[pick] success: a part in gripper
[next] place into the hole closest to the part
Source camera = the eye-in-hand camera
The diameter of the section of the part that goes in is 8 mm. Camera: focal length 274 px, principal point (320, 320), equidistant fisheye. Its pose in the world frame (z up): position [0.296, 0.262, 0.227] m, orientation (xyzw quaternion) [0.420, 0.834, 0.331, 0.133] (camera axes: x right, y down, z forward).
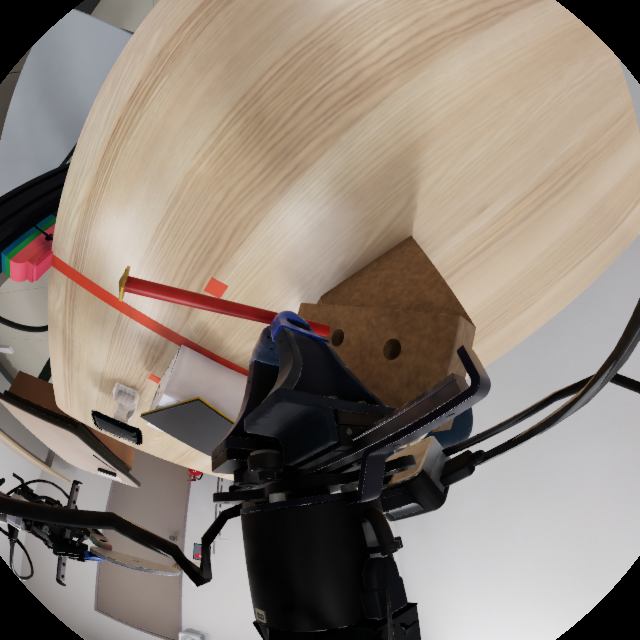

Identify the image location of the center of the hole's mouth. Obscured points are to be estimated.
(337, 337)
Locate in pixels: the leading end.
(328, 330)
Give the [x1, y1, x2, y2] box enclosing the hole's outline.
[331, 328, 344, 346]
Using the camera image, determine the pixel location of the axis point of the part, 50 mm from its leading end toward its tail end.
(265, 316)
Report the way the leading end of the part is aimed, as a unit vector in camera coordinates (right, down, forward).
[0.76, 0.19, 0.62]
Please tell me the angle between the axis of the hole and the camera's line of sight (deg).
48 deg
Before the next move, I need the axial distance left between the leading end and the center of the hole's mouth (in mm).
11.6 mm
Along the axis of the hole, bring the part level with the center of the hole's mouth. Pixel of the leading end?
(340, 334)
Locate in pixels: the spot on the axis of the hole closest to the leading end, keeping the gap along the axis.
(325, 334)
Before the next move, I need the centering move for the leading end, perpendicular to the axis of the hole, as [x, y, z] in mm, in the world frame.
[3.4, 0.0, 0.2]
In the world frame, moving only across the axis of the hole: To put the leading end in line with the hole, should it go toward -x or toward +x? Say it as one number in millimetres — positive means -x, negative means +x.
-3.4
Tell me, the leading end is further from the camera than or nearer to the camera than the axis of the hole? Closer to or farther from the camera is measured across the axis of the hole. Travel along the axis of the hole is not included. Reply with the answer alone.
nearer
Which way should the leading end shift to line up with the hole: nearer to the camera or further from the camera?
further
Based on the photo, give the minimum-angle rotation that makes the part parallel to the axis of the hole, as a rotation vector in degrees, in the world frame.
[3, -1, -2]
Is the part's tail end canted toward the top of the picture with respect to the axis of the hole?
no
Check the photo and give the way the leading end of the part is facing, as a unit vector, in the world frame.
[-0.04, 0.96, -0.29]
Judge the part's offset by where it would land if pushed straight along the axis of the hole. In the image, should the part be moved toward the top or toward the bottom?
Bottom
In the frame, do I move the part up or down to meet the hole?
down
